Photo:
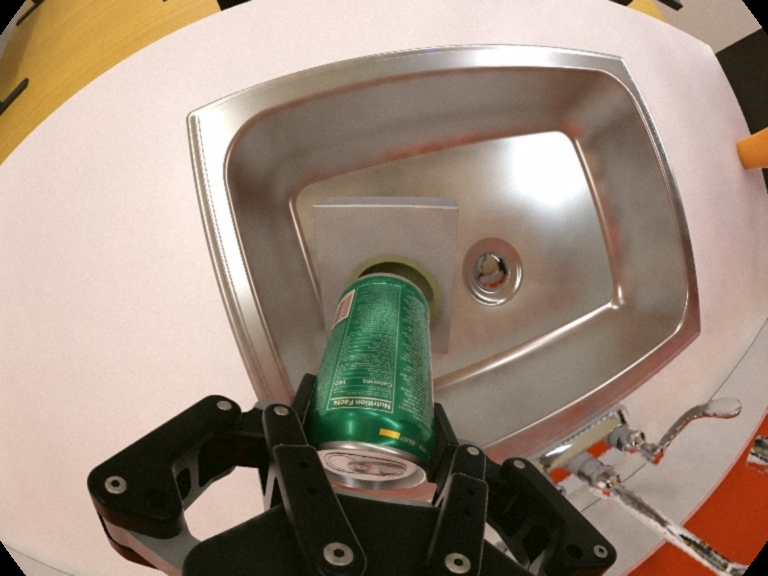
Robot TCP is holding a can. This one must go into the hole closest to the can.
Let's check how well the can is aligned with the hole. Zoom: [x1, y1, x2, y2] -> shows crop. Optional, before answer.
[90, 60, 540, 510]
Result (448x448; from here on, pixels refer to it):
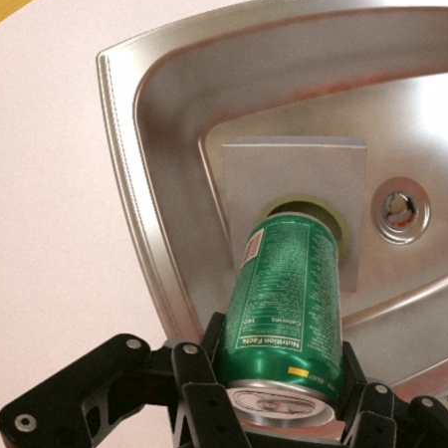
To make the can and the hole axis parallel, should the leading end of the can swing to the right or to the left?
right
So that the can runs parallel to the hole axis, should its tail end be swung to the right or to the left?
left
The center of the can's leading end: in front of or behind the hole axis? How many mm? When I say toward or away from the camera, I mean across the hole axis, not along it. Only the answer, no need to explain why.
in front, 12.2 mm
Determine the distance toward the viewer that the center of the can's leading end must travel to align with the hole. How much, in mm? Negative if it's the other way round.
-12.2
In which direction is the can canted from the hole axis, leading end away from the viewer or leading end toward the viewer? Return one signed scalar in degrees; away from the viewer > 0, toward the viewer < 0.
-10
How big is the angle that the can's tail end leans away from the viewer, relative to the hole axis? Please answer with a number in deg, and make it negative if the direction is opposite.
10
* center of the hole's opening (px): (301, 240)
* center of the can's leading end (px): (292, 246)
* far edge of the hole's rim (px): (289, 272)
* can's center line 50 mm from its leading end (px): (284, 311)
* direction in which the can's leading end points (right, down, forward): [0.08, -0.60, 0.80]
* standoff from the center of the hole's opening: 33.5 mm
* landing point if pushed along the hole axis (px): (301, 223)
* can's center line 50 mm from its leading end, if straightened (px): (274, 295)
